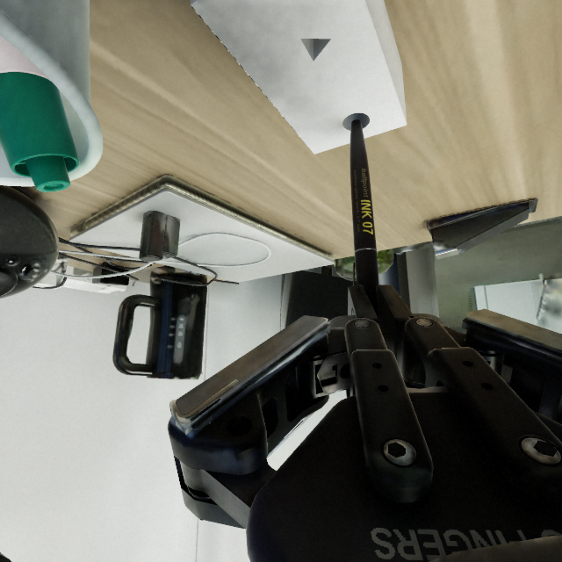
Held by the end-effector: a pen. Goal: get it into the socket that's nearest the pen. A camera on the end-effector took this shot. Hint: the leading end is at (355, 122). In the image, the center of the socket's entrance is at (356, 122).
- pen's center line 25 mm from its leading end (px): (358, 163)
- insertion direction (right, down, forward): [0.01, -0.97, 0.23]
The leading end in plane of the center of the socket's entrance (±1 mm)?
yes
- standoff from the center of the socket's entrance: 0 mm
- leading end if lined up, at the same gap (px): (356, 122)
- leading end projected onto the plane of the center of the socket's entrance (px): (355, 122)
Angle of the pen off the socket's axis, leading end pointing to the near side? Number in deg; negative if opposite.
-0.3
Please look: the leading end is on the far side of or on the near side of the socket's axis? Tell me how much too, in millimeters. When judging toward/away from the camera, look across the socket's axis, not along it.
0 mm
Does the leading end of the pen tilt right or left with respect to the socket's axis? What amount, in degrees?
left, 1.1 degrees
